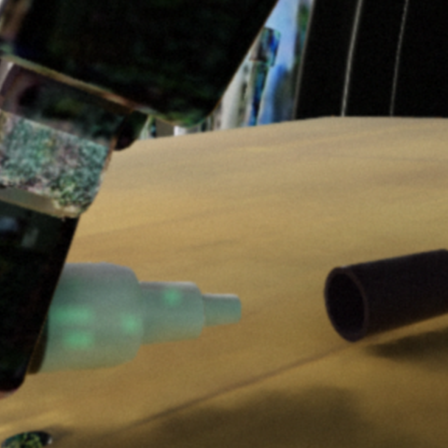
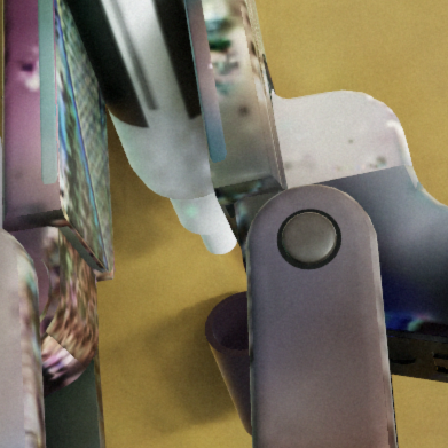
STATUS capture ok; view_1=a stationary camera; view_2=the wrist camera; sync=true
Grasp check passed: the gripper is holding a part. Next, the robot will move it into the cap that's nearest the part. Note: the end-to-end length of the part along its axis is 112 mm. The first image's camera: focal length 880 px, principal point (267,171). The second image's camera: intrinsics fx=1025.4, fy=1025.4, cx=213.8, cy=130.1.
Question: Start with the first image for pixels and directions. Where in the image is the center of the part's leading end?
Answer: (235,309)
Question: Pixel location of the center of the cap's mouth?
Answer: (345,304)
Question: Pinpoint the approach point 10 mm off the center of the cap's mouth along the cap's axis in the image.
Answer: (301,314)
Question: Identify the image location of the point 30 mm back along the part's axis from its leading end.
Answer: (68,316)
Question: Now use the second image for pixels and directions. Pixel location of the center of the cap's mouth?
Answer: (245,322)
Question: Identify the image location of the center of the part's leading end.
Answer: (221,241)
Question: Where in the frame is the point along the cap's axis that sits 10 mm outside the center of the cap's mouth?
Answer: (232,283)
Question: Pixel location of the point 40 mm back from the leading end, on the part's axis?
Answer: (158,54)
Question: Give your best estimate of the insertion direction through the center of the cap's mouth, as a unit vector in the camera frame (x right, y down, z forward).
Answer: [0.23, 0.77, 0.60]
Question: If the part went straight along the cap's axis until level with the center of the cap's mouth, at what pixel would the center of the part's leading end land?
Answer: (252,337)
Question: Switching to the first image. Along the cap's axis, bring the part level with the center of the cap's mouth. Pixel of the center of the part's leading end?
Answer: (341,285)
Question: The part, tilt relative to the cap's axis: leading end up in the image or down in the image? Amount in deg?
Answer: down, 9 degrees
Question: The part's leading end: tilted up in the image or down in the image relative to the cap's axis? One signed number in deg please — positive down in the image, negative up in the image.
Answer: 9
